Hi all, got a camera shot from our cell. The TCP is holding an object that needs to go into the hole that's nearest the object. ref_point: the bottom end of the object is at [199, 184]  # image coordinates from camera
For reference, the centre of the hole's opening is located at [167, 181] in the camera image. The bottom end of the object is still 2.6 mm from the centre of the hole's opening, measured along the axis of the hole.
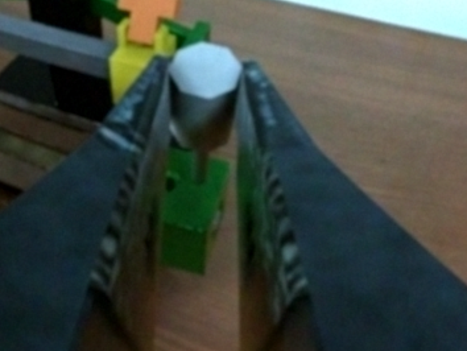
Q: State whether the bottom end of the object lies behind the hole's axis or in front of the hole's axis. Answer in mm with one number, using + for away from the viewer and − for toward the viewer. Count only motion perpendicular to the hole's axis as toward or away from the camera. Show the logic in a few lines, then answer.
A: Leading end at [199, 184], hole at [167, 181]
Gap along the axis ≈ 2.6 mm
Pushed straight in, it lands at [199, 189]
Its miss has a component of 7.0 px toward the viewer
Scale that way ≈ 2.58 px/mm
Offset = 7.0 / 2.58 = 2.7 mm
Answer: -2.7

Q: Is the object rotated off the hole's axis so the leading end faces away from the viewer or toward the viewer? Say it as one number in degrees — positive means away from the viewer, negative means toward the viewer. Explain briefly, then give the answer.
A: Leading end at [199, 184]
50 mm back along its center line: [204, 80]
If it were straight, that would be at [205, 46]
The difference has a component of 29.9 px toward the viewer
At about 2.78 px/mm, that's 29.9 / 2.78 = 10.8 mm
Its top leans asin(10.8 / 50) = 12° that way, so its leading end points away from the viewer
Answer: 12

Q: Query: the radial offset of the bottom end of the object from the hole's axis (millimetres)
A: 9.7
